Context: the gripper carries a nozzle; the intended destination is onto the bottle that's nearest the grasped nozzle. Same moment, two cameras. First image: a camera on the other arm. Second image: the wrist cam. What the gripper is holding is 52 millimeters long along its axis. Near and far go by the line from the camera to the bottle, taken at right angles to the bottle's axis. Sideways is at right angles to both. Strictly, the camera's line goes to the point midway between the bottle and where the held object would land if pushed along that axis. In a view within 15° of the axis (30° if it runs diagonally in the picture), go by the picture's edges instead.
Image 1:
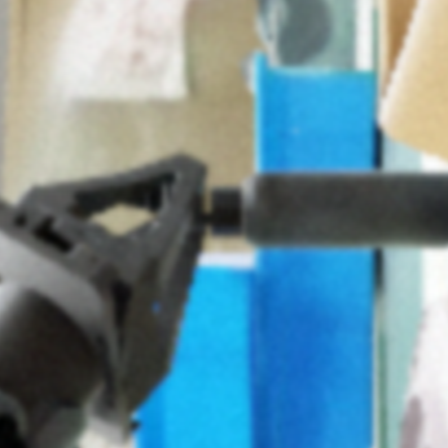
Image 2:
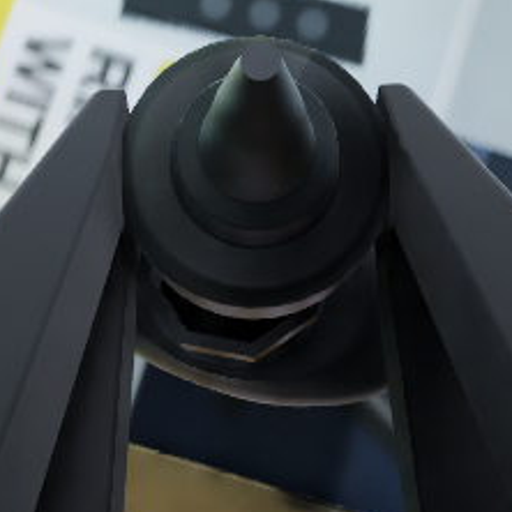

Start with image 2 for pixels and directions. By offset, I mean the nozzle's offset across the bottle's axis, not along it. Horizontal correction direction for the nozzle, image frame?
left
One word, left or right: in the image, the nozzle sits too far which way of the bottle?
right
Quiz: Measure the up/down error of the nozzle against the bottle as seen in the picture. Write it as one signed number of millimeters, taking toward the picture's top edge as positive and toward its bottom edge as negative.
+6.5 mm
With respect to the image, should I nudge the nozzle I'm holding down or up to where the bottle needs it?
down
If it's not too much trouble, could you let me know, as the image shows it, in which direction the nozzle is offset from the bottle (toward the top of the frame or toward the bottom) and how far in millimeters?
Toward the top of the frame, 6.5 mm
